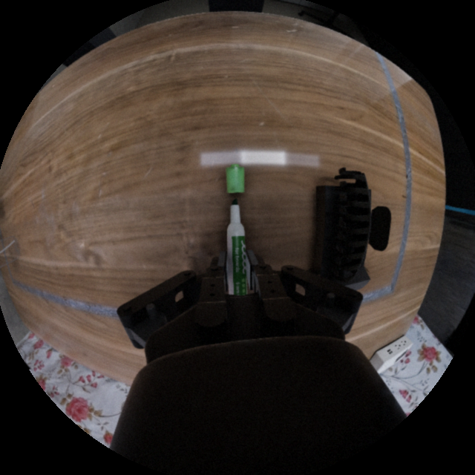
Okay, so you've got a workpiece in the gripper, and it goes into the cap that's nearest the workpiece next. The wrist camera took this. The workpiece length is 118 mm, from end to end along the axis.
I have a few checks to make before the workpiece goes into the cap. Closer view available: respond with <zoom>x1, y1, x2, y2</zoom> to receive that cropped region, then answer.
<zoom>200, 150, 300, 250</zoom>
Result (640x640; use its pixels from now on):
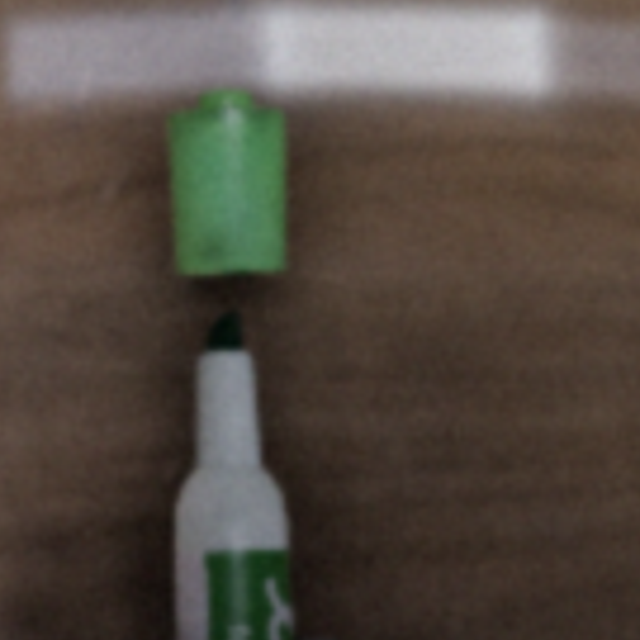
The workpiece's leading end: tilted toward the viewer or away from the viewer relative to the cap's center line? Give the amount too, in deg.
away, 14°
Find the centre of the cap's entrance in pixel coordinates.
[231, 272]
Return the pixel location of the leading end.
[228, 311]
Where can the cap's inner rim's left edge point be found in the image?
[198, 274]
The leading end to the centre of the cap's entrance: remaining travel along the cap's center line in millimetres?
5.6 mm
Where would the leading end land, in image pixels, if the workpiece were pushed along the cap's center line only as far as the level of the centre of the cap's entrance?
[227, 273]
